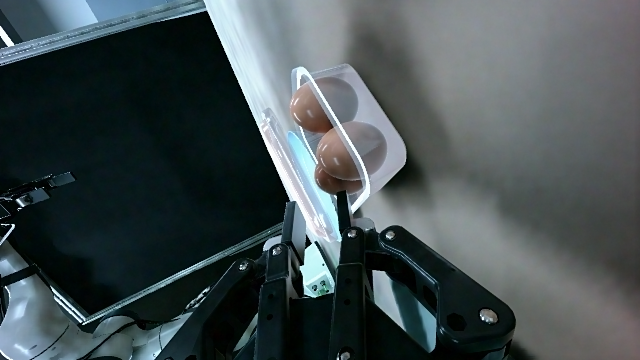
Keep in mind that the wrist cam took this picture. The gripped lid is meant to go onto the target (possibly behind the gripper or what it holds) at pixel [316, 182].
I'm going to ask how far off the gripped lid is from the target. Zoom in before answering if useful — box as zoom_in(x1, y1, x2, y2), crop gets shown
zoom_in(200, 70, 380, 250)
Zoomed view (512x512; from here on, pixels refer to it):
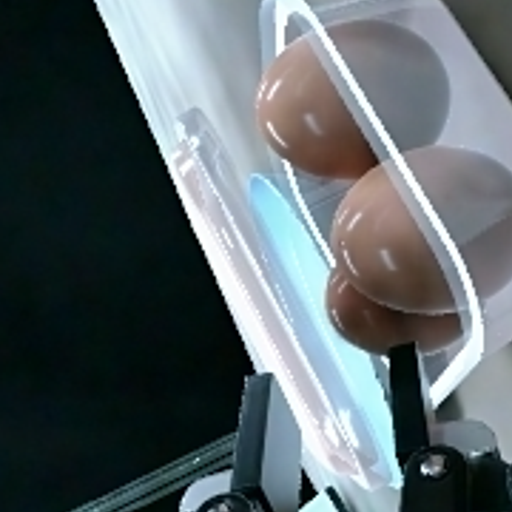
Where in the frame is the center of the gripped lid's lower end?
[288, 309]
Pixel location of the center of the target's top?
[330, 318]
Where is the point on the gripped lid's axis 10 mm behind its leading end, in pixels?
[256, 325]
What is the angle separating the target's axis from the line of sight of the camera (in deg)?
79
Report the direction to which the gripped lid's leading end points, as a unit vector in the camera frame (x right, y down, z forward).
[0.88, -0.46, 0.15]
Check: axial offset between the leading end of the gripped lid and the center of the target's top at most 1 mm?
no
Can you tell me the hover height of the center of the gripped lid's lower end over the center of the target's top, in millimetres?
10
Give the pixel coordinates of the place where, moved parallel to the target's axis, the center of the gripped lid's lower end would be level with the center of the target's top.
[318, 294]
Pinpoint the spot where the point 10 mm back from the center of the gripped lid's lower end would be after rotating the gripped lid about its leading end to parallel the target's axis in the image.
[256, 323]
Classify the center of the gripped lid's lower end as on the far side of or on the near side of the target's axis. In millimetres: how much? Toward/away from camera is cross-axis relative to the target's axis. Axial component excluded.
Unclear from this view: somewhere between 3 mm to the near side and 15 mm to the far side. A closer look or another angle would help.
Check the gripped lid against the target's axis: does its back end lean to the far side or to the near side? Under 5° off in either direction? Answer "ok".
ok
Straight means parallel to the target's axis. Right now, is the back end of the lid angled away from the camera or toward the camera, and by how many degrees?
Away from the camera, 3 degrees
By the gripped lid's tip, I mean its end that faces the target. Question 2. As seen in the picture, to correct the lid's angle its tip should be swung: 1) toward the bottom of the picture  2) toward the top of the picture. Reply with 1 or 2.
1
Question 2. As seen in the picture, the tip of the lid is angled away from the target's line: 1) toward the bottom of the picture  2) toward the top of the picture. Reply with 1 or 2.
2
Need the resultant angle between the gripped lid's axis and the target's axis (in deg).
4
